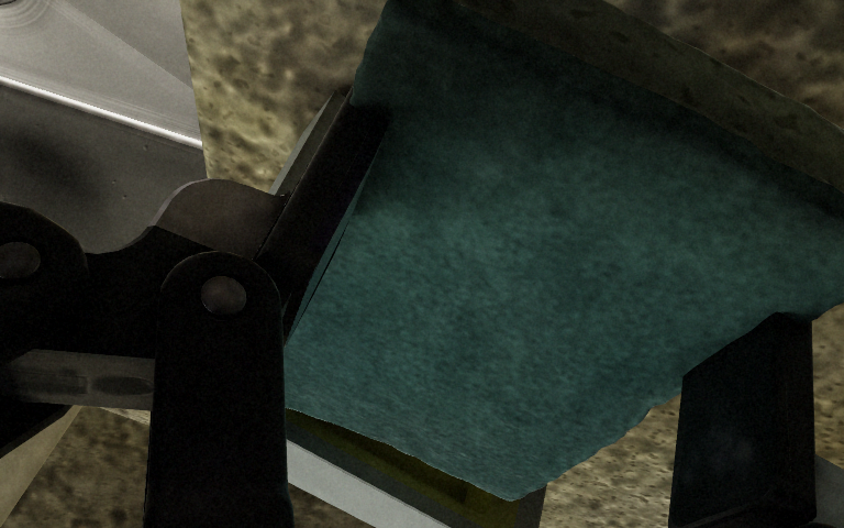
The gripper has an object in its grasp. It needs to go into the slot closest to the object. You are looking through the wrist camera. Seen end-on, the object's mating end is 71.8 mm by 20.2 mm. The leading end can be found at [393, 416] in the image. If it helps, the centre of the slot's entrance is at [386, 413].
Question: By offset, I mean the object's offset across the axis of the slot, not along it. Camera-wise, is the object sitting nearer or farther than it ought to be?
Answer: nearer
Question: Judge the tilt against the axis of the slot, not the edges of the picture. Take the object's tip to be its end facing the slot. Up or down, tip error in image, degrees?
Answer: Down 11°
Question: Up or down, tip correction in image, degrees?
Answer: Up 11°
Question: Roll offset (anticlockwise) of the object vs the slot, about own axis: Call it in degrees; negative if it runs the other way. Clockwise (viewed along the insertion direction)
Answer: 1
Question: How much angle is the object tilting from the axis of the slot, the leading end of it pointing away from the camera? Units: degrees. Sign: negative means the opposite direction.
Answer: 8
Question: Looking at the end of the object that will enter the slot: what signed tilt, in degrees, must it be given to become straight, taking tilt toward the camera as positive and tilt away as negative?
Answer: 8°
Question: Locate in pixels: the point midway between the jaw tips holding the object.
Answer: [567, 188]
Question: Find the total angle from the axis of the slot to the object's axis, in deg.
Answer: 13°
